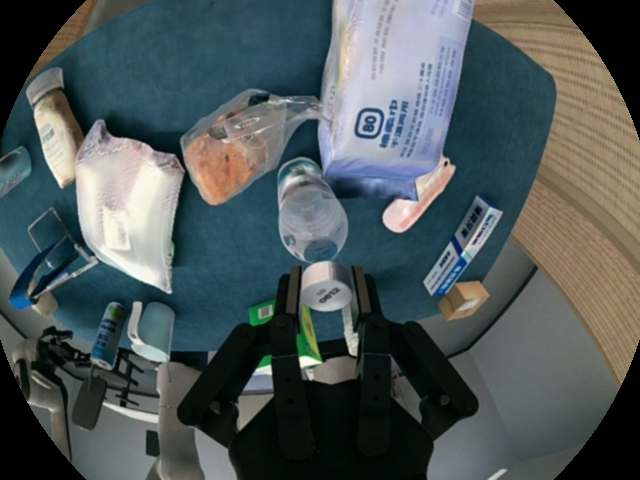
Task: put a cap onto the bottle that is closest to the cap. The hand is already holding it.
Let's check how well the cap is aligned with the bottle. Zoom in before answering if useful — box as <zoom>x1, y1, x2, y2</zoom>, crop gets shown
<zoom>280, 220, 380, 320</zoom>
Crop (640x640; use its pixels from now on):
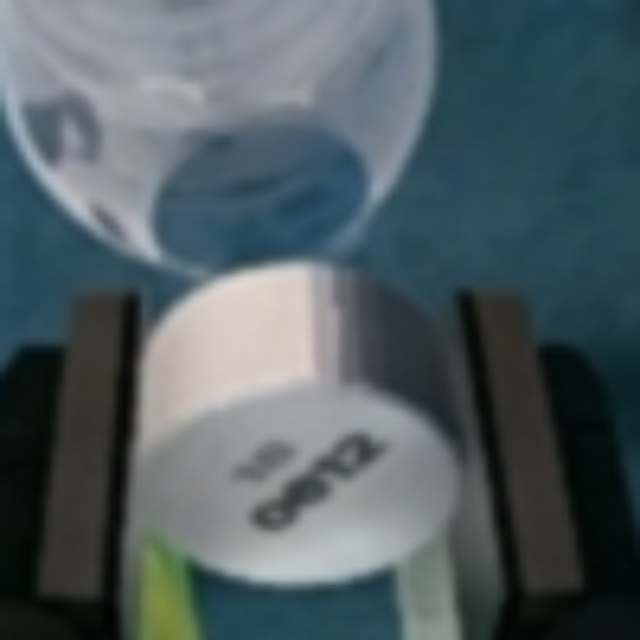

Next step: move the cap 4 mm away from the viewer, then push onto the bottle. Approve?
Not yet. Tilt the cap's back end 10 degrees to the right and 3 degrees away from the viewer, pivoting on its leading end. Then make that move, and guide it straight on.
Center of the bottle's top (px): (286, 290)
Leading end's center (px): (297, 368)
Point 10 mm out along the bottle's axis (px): (305, 358)
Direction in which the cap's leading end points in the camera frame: [-0.01, -0.62, 0.79]
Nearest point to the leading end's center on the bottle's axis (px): (313, 388)
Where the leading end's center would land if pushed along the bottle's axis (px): (270, 270)
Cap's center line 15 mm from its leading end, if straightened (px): (330, 487)
